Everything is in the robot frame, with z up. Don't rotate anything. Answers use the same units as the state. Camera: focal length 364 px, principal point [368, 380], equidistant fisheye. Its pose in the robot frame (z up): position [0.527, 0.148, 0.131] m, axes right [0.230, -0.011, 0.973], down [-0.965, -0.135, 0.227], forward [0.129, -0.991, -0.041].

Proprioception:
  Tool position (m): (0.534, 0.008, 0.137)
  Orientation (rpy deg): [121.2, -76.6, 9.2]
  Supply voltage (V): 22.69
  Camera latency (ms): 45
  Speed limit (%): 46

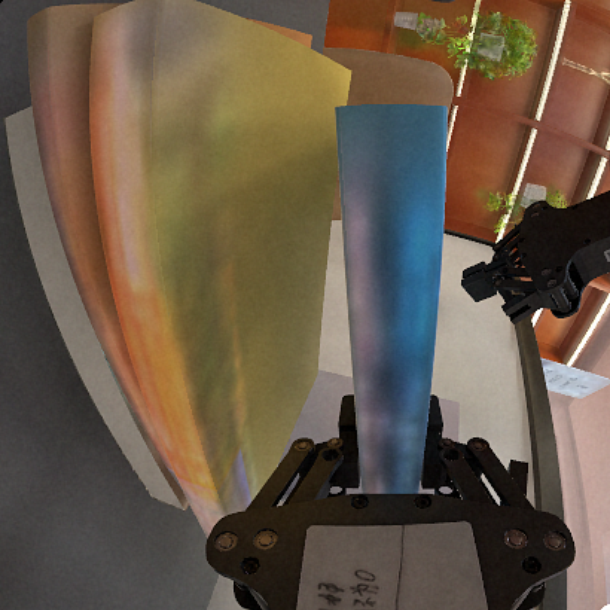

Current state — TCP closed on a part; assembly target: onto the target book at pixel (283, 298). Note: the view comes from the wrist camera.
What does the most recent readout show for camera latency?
45 ms

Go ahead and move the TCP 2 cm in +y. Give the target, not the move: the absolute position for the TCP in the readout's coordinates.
(0.534, 0.028, 0.137)
